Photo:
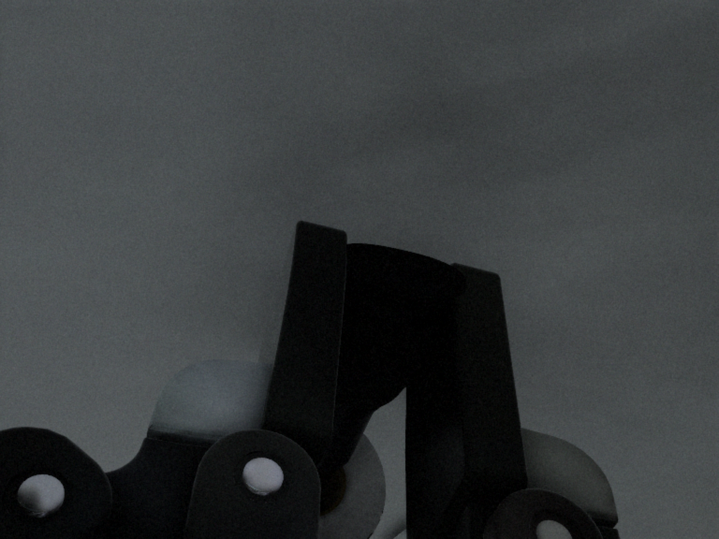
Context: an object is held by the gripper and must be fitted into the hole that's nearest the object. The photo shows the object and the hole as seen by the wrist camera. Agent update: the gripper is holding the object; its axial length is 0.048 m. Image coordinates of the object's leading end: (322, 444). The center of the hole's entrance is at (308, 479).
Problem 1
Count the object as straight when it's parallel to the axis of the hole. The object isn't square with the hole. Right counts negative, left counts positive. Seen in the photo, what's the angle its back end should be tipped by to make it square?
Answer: -2°

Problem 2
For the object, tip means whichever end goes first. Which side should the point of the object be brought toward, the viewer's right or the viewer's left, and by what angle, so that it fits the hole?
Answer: The viewer's left, 2°

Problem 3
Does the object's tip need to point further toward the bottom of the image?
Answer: No

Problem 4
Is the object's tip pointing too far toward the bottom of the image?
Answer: Yes

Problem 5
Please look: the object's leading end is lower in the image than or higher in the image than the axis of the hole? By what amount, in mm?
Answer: higher, 2.6 mm

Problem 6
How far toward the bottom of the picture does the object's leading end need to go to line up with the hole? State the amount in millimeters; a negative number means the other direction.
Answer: 2.6
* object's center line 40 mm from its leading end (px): (386, 303)
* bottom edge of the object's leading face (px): (322, 473)
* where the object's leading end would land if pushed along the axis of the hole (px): (308, 465)
